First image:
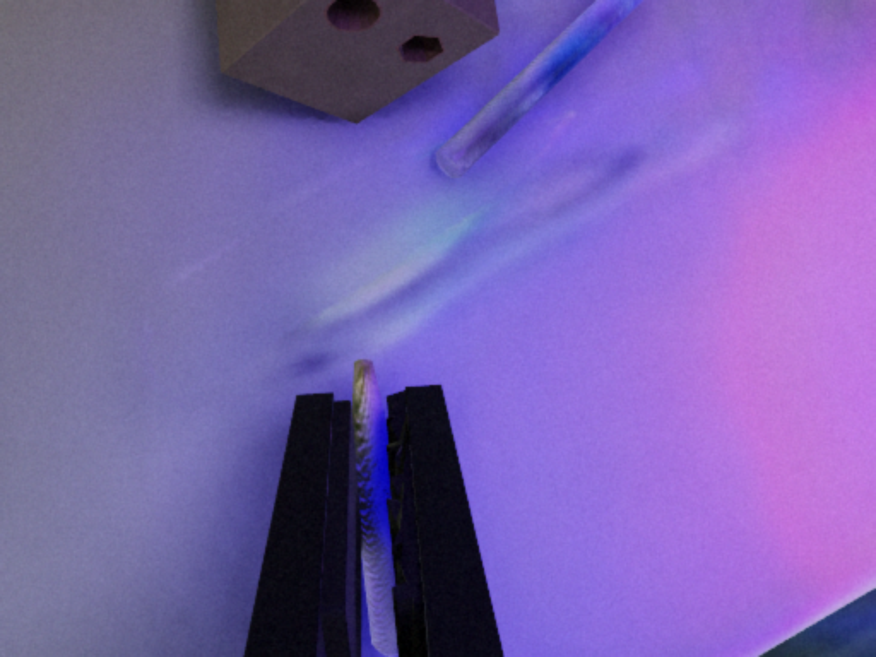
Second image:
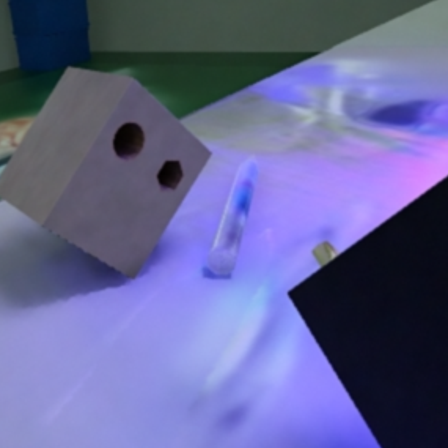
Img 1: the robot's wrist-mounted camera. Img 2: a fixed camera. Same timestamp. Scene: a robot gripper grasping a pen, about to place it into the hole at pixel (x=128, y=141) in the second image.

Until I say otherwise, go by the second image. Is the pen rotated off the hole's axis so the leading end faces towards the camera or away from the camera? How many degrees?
towards, 16 deg
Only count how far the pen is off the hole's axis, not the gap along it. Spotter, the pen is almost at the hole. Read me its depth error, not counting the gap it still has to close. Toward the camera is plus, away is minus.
+2.0 mm
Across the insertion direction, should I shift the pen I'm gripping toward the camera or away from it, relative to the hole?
I should shift it away from the camera.
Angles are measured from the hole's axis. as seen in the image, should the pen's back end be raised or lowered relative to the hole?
it should be raised.
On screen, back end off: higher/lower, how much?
Lower, 29°
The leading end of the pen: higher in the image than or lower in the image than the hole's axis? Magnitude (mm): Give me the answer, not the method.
lower, 6.7 mm
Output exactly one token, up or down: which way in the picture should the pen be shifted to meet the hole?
up
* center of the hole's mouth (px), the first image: (353, 13)
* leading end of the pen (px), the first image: (362, 359)
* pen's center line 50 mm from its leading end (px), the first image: (386, 591)
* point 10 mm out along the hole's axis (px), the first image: (358, 61)
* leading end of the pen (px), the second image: (317, 244)
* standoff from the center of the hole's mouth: 64.5 mm
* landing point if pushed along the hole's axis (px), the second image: (114, 163)
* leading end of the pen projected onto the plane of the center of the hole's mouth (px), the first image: (328, 32)
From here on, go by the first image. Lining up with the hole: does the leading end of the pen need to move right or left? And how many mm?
right, 5.0 mm
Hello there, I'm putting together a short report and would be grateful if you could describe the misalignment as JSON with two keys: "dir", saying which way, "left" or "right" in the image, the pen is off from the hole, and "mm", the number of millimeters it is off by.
{"dir": "left", "mm": 5.0}
